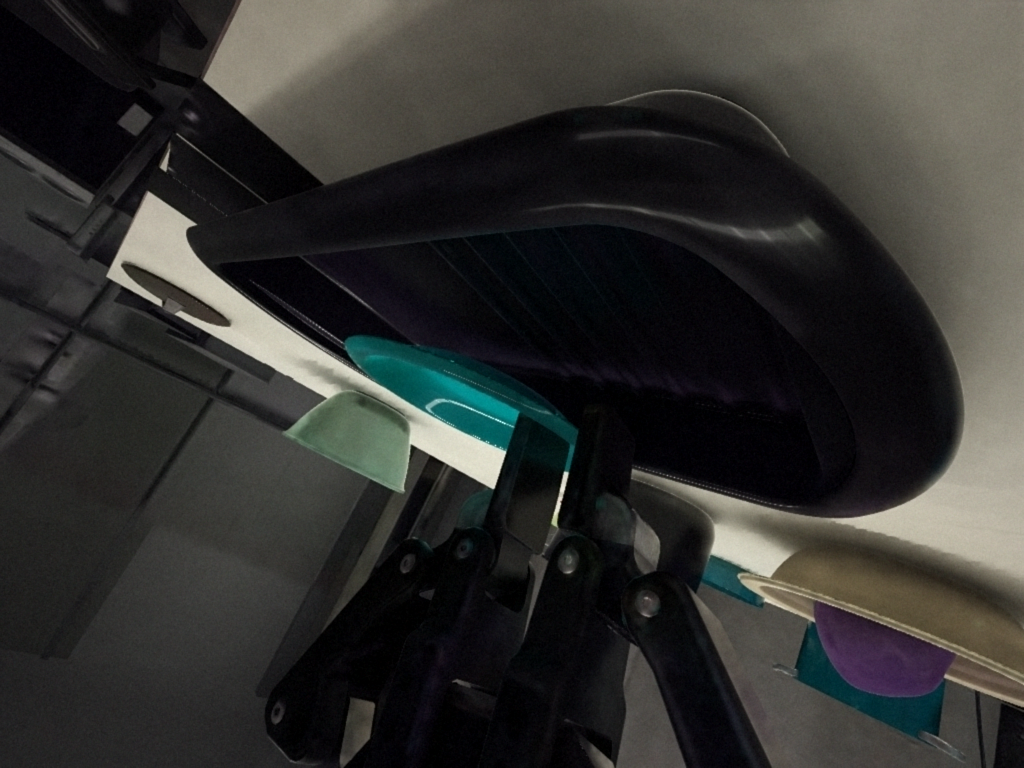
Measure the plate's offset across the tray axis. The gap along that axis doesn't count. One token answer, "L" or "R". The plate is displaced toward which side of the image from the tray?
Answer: R
